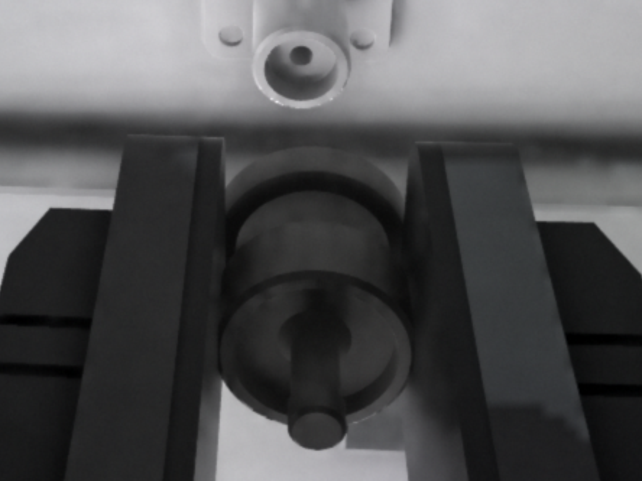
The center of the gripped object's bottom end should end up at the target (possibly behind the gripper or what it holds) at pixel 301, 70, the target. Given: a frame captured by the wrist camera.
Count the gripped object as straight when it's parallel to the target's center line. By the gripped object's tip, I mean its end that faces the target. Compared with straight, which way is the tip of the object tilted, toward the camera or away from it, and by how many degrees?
Away from the camera, 4°
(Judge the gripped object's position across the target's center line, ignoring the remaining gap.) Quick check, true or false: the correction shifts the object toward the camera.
True
